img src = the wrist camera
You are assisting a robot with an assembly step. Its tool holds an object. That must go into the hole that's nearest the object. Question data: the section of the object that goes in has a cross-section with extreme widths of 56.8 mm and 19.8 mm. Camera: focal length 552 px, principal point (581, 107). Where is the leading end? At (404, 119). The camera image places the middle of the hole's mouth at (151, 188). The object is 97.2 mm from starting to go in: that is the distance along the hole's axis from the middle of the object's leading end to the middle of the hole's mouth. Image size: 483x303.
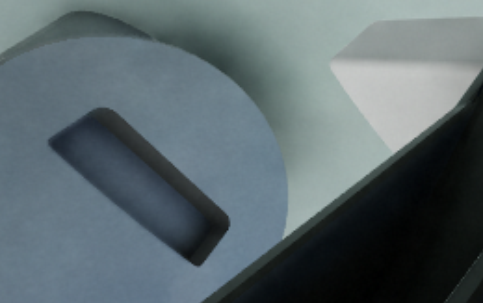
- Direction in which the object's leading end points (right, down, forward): [-0.85, -0.06, 0.53]
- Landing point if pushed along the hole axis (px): (165, 187)
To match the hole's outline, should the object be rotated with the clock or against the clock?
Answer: with
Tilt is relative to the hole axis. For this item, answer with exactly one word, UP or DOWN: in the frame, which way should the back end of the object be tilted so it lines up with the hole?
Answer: UP
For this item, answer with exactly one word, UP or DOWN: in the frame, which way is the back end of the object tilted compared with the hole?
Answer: DOWN
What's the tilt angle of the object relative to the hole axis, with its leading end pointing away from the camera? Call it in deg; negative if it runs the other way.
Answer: 15
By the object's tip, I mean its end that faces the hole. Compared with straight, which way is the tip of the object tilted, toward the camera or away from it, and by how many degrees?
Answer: Away from the camera, 15°
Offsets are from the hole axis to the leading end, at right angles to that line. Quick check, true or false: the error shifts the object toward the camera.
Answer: False
